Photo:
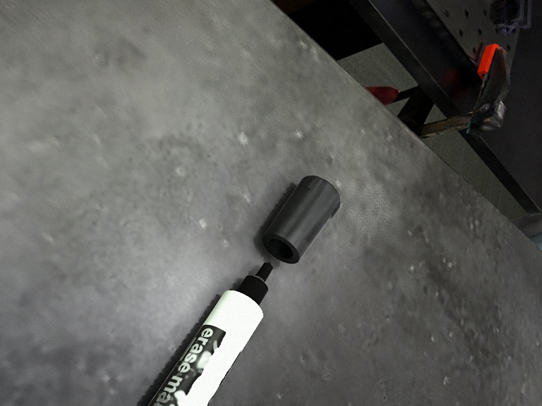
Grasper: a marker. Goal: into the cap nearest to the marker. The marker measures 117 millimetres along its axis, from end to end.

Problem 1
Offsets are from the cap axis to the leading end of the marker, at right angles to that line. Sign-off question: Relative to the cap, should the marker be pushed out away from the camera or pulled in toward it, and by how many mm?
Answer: In toward the camera, 3.6 mm
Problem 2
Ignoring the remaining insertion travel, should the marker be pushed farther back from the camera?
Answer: No.
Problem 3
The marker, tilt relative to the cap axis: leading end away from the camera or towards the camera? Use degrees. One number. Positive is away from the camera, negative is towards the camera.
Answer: 3.5
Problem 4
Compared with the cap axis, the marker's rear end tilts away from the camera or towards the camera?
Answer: Towards
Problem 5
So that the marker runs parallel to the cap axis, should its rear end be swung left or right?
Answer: Left
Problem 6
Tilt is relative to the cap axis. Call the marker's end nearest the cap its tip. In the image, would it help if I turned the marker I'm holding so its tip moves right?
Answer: Yes
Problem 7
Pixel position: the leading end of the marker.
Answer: [270, 262]
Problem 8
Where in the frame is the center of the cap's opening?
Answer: [280, 248]
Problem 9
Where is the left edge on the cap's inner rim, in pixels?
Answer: [268, 240]
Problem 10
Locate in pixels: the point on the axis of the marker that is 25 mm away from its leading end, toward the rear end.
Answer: [237, 314]
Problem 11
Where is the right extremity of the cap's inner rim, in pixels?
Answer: [292, 257]
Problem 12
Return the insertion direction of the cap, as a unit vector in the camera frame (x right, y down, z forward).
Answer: [0.51, -0.68, 0.53]
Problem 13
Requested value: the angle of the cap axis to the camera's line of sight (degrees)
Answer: 61.1
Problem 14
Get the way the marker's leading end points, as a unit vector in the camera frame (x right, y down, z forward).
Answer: [0.47, -0.67, 0.58]
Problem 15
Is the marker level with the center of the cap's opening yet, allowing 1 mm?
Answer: No
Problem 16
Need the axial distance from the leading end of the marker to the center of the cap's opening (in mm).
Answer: 5.0
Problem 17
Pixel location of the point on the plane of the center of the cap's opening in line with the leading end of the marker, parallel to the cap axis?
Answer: [277, 252]
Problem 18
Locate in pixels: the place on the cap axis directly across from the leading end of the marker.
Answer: [273, 258]
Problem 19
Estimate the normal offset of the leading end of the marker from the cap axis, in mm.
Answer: 3.6
